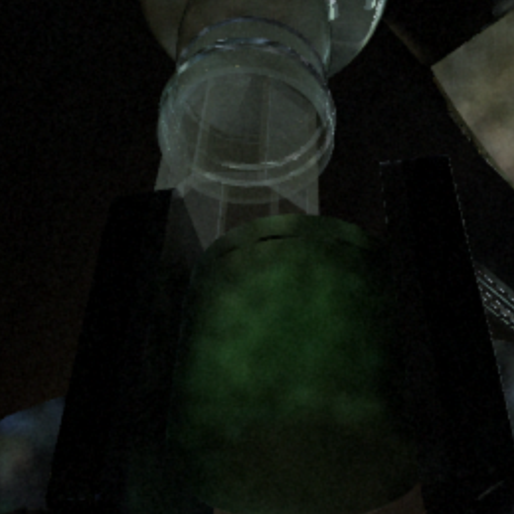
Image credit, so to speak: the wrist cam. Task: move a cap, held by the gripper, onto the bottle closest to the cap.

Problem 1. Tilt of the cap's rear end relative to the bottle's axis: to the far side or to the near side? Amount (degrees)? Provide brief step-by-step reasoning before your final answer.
Leading end at [298, 296]
20 mm back along its center line: [297, 448]
If it were straight, that would be at [299, 455]
The difference has a component of 6.6 px to the near side
At about 4.63 px/mm, that's 6.6 / 4.63 = 1.4 mm
Its rear end leans asin(1.4 / 20) = 4° that way, so its leading end points to the far side
So: 4° to the near side
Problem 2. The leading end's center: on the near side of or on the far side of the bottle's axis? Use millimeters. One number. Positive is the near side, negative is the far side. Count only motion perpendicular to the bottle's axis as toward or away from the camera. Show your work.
Leading end at [298, 296], bottle at [236, 235]
Gap along the axis ≈ 6.2 mm
Pushed straight on, it lands at [298, 256]
Its miss has a component of 18.7 px to the far side
Scale that way ≈ 5.82 px/mm
Offset = 18.7 / 5.82 = 3.2 mm
So: -3.2
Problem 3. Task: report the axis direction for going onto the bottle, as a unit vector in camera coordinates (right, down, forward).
[-0.03, -0.69, 0.73]
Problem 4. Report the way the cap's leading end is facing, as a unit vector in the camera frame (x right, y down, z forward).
[-0.02, -0.63, 0.77]
